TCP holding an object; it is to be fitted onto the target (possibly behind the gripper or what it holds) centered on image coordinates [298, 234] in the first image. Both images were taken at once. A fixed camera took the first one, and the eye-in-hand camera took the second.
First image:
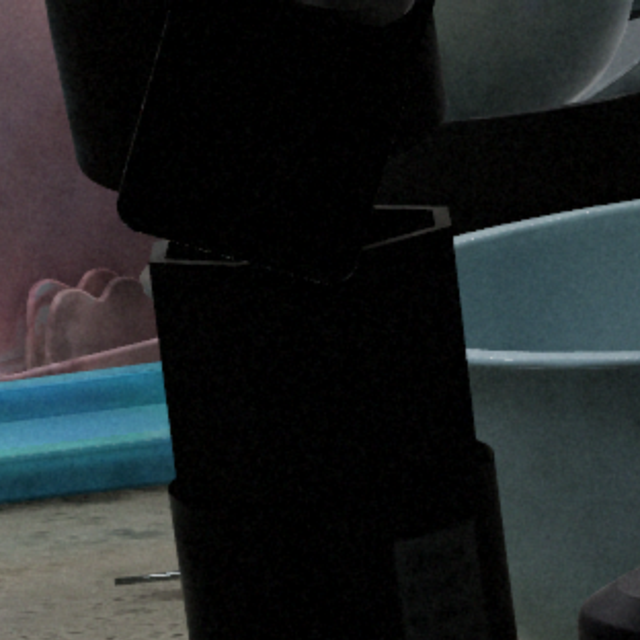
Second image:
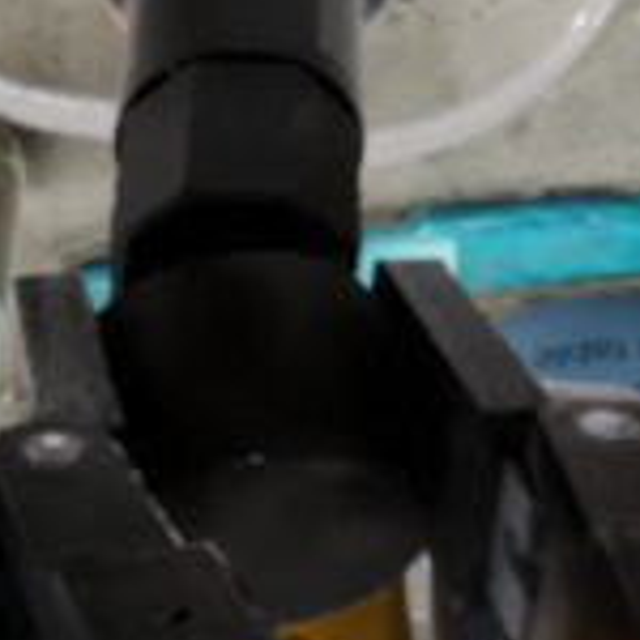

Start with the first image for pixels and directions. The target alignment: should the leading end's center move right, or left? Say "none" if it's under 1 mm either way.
Right
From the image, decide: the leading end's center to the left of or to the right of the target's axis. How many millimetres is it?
2 mm left
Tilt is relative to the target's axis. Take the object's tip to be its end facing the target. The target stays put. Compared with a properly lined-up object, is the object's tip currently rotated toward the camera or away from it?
The tip is rotated 11.3° away from the camera.
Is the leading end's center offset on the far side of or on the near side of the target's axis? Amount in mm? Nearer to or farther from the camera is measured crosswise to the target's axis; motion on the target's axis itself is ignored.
0 mm
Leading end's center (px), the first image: (261, 133)
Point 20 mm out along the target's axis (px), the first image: (272, 15)
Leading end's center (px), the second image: (223, 356)
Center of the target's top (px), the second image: (230, 280)
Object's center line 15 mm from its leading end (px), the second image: (246, 467)
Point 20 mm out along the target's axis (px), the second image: (223, 418)
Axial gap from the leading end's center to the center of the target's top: 9 mm
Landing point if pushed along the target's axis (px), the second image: (227, 293)
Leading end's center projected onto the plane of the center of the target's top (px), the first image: (274, 236)
